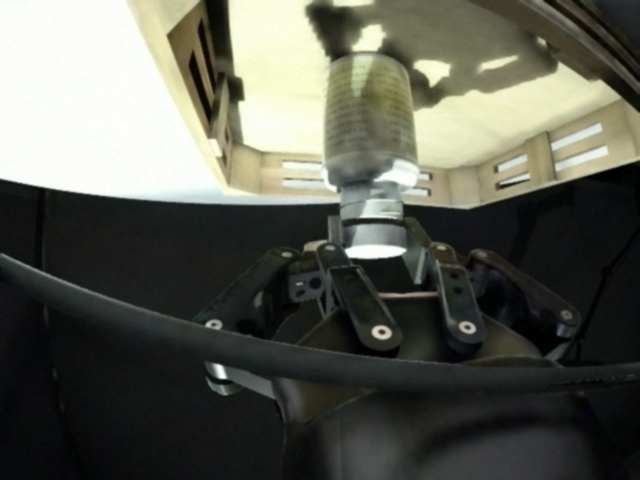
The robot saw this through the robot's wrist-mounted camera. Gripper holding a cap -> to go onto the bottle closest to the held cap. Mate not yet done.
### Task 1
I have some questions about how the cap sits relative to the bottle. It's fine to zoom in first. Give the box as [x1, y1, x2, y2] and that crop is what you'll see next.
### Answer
[310, 180, 430, 300]
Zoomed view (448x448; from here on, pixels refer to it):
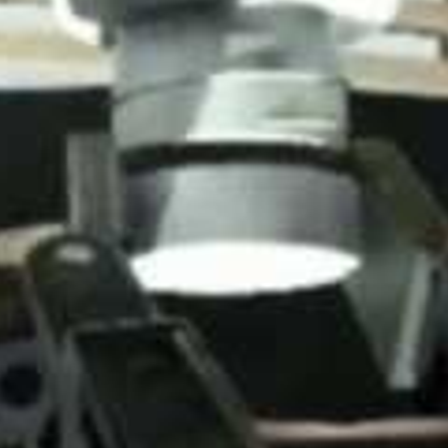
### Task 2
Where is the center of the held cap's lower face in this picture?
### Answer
[230, 198]
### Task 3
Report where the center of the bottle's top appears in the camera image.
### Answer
[230, 156]
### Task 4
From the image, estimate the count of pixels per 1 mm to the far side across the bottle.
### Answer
0.9
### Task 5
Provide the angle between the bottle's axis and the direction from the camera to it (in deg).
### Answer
82°
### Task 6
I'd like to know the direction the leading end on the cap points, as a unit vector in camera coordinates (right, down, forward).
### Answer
[0.01, -0.98, 0.22]
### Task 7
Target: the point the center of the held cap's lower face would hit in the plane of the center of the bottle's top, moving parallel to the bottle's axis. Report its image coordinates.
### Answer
[230, 160]
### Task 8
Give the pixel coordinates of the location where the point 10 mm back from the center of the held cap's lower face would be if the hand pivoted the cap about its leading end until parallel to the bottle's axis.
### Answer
[231, 264]
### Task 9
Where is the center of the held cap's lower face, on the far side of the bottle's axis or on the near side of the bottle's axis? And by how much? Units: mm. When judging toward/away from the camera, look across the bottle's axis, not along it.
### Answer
Can't tell exactly from this view: probably between 4 mm to the near side and 13 mm to the far side. I'd look again from closer, or from another side.
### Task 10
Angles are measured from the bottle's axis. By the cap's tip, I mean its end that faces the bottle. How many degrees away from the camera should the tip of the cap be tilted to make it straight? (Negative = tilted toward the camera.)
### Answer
-8°
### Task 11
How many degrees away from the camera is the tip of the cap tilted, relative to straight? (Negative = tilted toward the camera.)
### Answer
8°
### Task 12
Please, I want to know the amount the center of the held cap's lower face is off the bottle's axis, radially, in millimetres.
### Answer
5 mm
